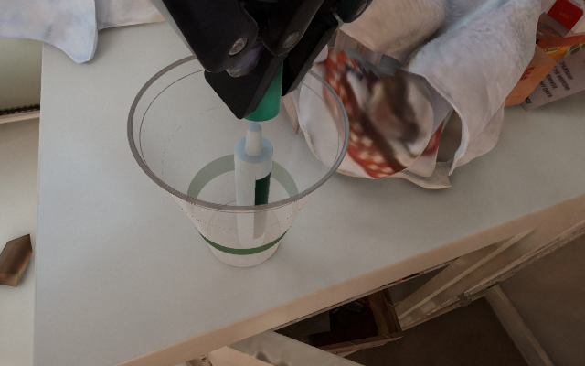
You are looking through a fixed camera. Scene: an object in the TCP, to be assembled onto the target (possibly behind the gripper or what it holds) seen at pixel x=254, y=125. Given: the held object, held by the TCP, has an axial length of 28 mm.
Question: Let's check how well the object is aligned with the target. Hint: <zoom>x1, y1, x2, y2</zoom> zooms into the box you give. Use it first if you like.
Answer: <zoom>210, 50, 310, 150</zoom>
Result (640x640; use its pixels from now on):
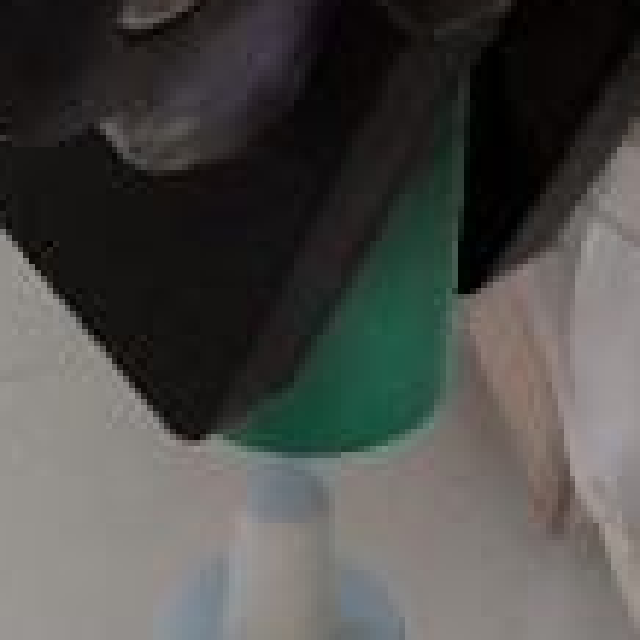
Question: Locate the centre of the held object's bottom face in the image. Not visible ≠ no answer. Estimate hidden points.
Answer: (309, 383)
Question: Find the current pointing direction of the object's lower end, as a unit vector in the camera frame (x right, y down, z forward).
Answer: [-0.04, 0.74, 0.67]
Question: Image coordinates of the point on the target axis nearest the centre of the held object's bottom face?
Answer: (287, 374)
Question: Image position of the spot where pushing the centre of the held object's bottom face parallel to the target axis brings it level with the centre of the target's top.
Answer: (305, 488)
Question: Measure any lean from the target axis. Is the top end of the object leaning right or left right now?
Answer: Left
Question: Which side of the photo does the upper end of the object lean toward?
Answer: The left.
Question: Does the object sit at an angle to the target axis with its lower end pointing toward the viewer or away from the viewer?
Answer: toward
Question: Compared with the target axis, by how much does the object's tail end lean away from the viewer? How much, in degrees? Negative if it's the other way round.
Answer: 13
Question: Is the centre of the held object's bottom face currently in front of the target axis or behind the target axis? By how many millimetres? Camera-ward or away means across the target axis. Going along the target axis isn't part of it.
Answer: 0.7 mm in front
